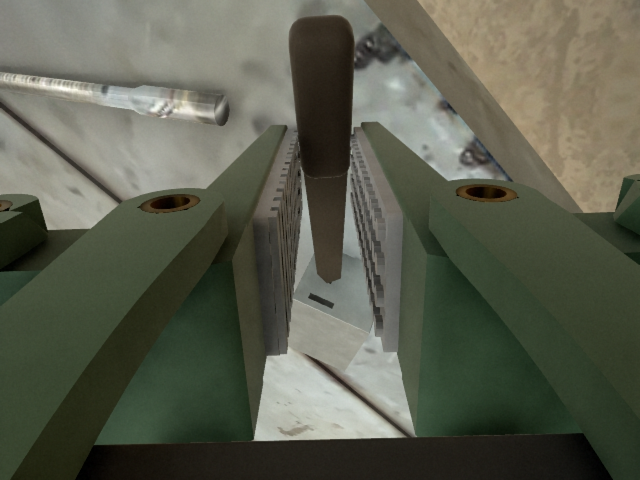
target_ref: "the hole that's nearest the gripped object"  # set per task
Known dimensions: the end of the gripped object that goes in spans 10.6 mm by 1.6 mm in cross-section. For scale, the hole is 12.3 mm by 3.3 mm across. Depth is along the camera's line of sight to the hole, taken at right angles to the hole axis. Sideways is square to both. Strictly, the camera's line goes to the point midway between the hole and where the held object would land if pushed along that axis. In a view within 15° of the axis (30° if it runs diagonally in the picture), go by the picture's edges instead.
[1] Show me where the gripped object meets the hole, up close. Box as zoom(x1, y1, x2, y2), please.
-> zoom(290, 190, 410, 310)
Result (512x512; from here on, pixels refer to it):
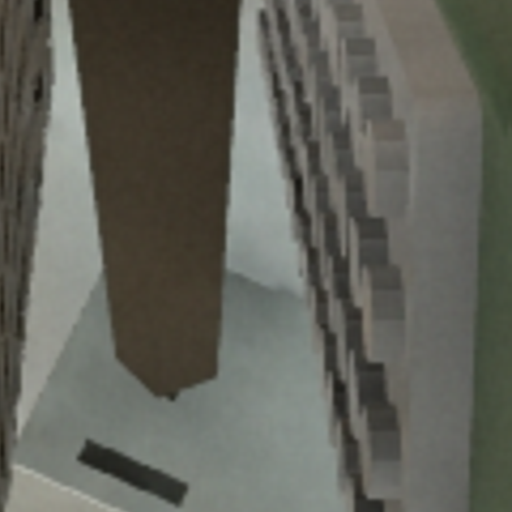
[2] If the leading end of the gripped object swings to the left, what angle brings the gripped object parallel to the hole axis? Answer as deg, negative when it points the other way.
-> +11
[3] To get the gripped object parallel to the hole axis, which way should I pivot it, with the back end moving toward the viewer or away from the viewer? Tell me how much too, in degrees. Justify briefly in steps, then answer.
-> Leading end at [165, 391]
50 mm back along its center line: [156, 119]
If it were straight, that would be at [318, 50]
The difference has a component of 105.8 px toward the viewer
At about 8.45 px/mm, that's 105.8 / 8.45 = 12.5 mm
Its back end leans asin(12.5 / 50) = 14° that way, so its leading end points away from the viewer
Answer: 14° away
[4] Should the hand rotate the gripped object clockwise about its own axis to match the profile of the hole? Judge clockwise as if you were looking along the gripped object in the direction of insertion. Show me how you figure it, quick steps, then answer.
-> Across its leading end, its midline runs from [151, 392] to [179, 390]
Matched to the hole, that would run from [152, 387] to [178, 395]
So it's rolled about 25° anticlockwise
Answer: yes
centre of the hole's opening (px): [133, 472]
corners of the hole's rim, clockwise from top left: [86, 437], [189, 484], [180, 507], [76, 460]
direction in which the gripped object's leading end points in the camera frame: [0.03, 0.51, 0.86]
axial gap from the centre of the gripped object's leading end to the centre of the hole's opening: 16.2 mm
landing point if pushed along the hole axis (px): [127, 476]
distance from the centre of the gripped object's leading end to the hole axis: 0.8 mm
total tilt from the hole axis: 18°
